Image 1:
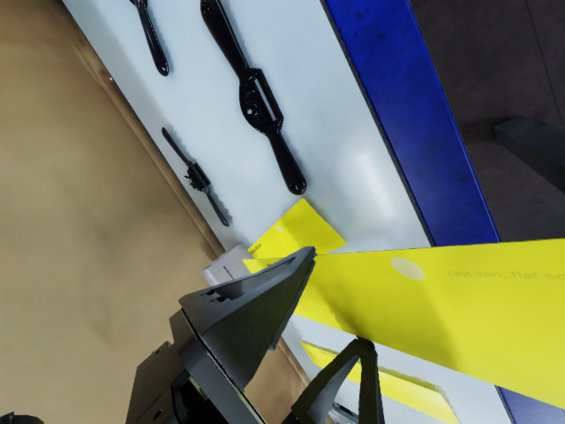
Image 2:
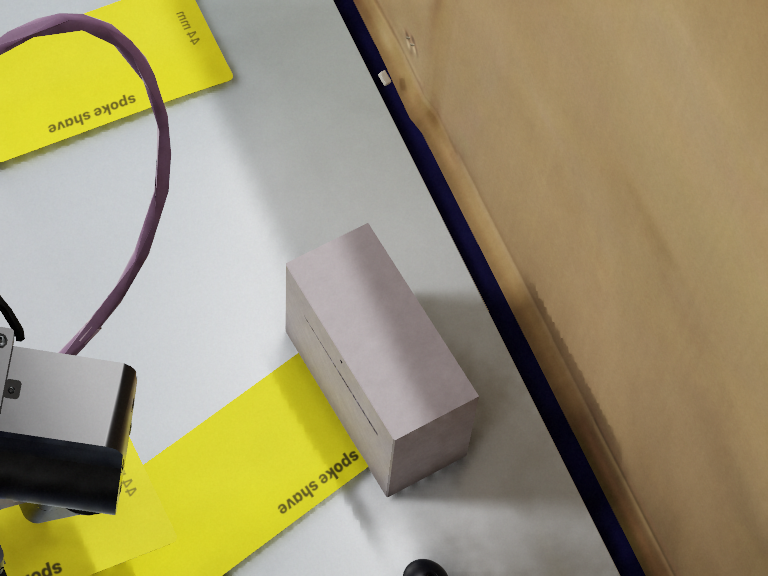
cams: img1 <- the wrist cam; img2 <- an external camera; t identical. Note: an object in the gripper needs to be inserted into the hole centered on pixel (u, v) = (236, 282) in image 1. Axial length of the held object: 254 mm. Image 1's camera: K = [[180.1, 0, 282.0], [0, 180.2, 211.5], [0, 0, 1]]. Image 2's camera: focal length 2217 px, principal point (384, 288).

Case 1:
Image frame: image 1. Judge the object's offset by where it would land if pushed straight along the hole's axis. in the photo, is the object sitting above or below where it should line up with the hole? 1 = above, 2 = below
2
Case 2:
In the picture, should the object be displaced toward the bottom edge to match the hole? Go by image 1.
No
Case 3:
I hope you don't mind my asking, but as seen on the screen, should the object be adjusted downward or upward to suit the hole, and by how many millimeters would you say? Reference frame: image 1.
Upward, 5 mm
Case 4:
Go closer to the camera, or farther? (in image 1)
Farther.
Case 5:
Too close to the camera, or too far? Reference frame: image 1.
Too close.
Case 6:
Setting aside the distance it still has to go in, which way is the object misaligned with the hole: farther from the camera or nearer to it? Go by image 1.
Nearer
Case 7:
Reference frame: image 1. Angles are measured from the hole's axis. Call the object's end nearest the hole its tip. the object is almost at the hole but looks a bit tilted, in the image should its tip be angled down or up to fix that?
its tip should be angled down.
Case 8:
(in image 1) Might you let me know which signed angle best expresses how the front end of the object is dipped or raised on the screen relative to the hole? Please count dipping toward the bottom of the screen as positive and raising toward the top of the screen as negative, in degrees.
-7°
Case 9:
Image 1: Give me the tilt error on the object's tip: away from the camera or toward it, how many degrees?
Away from the camera, 4°
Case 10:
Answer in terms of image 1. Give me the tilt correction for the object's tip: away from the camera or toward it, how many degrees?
Toward the camera, 4°
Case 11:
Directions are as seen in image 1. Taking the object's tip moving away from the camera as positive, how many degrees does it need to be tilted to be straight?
-4°
